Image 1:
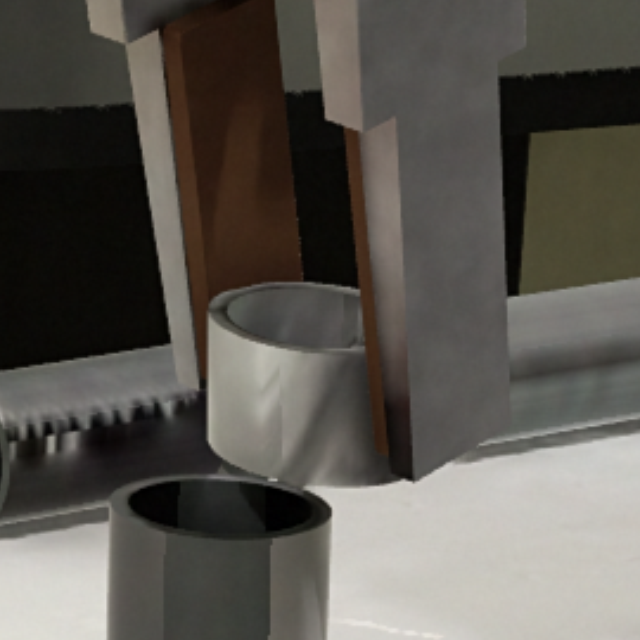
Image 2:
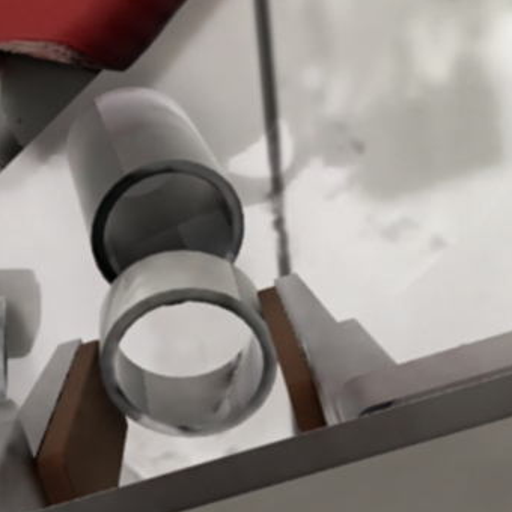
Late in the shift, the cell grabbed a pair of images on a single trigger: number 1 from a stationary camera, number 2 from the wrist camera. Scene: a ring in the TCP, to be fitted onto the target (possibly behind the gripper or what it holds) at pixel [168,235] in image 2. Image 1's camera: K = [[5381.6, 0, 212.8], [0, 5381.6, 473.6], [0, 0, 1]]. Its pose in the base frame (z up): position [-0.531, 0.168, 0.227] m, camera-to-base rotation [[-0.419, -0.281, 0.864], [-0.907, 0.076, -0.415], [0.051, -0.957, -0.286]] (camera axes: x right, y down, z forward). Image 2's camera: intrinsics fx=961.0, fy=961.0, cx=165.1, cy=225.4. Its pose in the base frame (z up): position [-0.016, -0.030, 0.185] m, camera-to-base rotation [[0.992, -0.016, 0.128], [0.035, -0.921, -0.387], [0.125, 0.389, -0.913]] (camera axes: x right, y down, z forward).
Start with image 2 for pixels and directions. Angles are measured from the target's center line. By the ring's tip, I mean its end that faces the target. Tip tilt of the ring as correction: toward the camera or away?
As correction, the tip should be tilted 3.9° toward the camera.
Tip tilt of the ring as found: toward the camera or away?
As found, the tip is tilted 3.9° away from the camera.
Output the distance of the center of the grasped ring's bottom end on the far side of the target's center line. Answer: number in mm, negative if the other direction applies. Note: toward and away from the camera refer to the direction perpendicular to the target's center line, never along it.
+12.9
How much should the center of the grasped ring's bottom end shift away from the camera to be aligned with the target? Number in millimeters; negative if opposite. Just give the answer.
-12.9
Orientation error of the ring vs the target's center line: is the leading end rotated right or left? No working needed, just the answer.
right
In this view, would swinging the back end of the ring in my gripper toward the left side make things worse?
Yes
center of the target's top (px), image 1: [220, 505]
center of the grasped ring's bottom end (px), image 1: [315, 452]
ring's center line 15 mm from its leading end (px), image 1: [321, 331]
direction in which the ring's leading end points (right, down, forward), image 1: [-0.04, 0.93, 0.37]
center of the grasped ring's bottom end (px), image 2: [182, 319]
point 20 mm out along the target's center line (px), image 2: [186, 291]
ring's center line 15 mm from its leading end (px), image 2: [189, 364]
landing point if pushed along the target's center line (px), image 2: [178, 306]
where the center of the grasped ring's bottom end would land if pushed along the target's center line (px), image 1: [313, 491]
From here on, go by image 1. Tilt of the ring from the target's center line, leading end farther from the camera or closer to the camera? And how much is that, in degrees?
farther, 5.1 degrees
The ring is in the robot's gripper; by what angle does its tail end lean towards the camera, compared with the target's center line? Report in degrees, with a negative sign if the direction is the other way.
+5.1
